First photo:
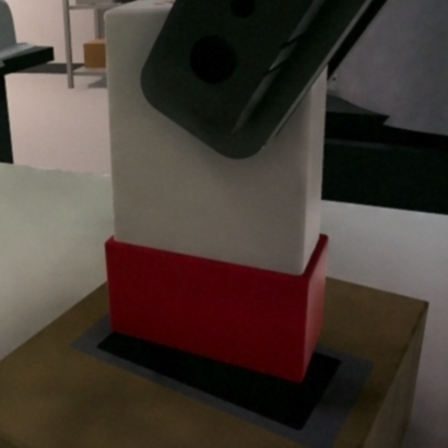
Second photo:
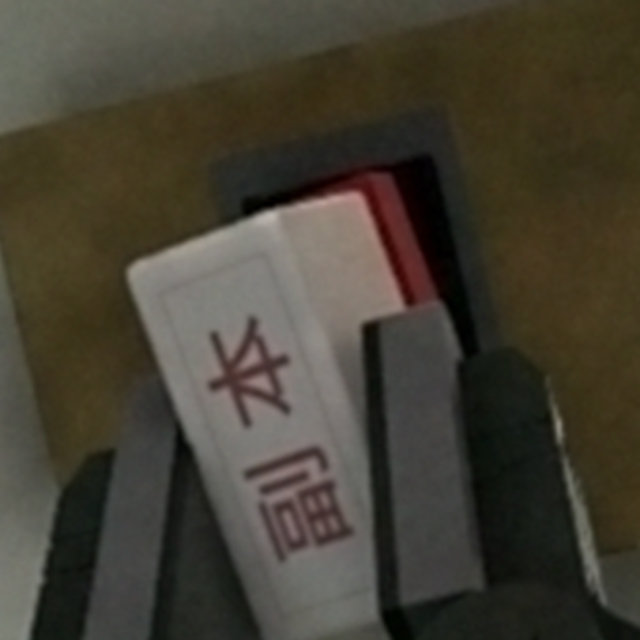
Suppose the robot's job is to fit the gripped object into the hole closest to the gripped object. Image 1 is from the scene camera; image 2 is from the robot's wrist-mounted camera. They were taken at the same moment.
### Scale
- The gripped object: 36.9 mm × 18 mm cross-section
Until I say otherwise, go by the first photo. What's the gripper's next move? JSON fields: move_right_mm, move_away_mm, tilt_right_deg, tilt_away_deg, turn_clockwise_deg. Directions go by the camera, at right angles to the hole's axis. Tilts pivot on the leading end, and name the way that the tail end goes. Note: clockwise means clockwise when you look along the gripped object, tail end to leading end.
{"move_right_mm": 0.1, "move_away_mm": -0.2, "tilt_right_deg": 1, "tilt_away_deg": 2, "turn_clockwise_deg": 7}
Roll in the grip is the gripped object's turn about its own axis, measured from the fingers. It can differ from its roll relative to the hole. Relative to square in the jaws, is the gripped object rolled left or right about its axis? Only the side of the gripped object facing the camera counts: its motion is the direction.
Right
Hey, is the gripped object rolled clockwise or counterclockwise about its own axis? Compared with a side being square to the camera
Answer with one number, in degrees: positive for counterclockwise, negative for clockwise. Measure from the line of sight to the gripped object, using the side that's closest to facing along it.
-18
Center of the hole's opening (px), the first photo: (213,353)
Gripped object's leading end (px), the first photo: (212,329)
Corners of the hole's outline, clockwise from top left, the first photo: (94,347), (151,298), (342,360), (300,431)
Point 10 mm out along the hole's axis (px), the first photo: (214,311)
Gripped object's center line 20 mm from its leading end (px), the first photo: (212,241)
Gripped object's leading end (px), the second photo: (374,352)
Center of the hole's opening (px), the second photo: (377,350)
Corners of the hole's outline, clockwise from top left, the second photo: (239,197), (432,150), (515,502), (323,544)
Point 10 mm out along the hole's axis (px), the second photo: (370,359)
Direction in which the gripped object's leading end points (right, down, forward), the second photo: [0.16, -0.04, 0.99]
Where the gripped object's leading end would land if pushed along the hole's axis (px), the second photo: (378,348)
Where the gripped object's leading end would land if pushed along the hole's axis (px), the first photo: (212,352)
